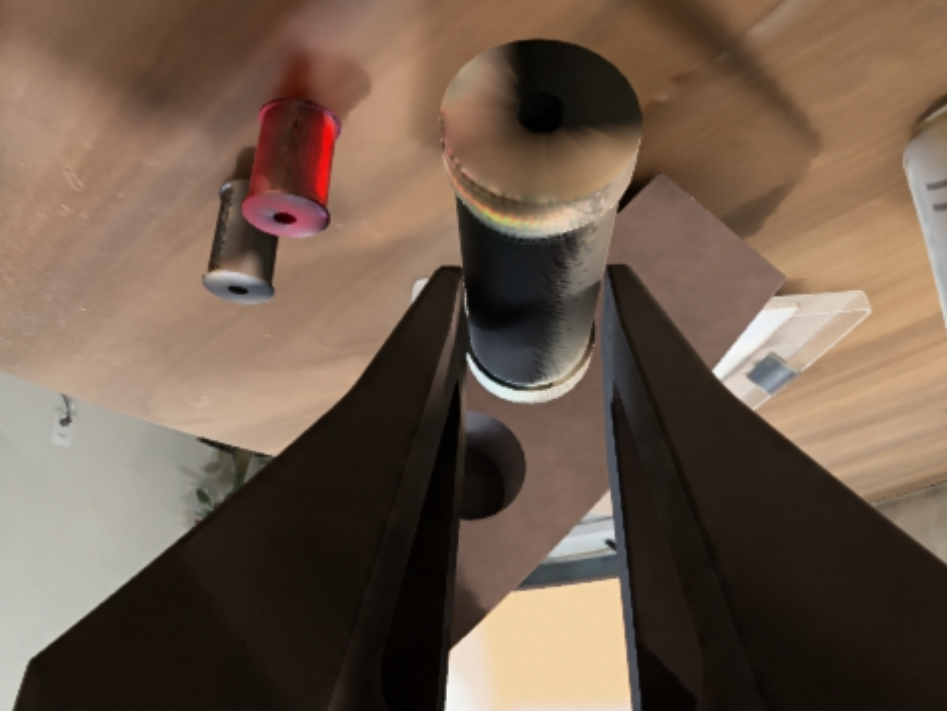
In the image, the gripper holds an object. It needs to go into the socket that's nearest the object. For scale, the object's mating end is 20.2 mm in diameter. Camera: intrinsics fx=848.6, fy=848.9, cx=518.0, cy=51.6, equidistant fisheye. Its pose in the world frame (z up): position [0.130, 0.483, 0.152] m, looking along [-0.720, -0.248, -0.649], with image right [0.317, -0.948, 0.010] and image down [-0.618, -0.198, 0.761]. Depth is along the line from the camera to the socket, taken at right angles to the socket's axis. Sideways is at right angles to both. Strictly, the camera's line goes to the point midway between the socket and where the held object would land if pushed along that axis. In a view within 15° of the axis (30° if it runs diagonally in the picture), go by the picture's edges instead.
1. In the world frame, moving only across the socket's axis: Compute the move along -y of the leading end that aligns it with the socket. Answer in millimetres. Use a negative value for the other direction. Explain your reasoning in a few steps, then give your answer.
Move right ≈ 0.7 mm, along [0.14, -0.88, 0.45]
Move to the far side ≈ -15.0 mm, along [0.07, -0.44, -0.89]
y: 0.7 × -0.88 + -15.0 × -0.44 = 6.0 mm
Answer: -6.0
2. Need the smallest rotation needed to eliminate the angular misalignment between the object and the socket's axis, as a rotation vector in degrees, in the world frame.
[0, -1, -9]
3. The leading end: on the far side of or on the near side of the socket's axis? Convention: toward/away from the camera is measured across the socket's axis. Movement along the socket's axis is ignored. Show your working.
Leading end at [529, 346], socket at [468, 465]
Gap along the axis ≈ 28.9 mm
Pushed straight in, it lands at [501, 397]
Its miss has a component of 75.1 px to the far side
Scale that way ≈ 5.01 px/mm
Offset = 75.1 / 5.01 = 15.0 mm
Answer: Far side
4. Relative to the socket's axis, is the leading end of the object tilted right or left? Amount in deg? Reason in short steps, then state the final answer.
Leading end at [529, 346]
50 mm back along its center line: [537, 177]
If it were straight, that would be at [610, 187]
The difference has a component of 68.5 px left
At about 9.01 px/mm, that's 68.5 / 9.01 = 7.6 mm
Its rear end leans asin(7.6 / 50) = 9° that way, so its leading end points right
Answer: Right, 9°
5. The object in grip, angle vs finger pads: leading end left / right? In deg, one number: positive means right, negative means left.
-1
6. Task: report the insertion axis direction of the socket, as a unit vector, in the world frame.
[-0.99, -0.15, 0.00]
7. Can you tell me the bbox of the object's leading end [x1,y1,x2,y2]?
[465, 290, 592, 404]
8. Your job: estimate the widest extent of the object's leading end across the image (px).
126 px
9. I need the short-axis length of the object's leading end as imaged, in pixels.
114 px
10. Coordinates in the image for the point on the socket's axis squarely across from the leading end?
[490, 425]
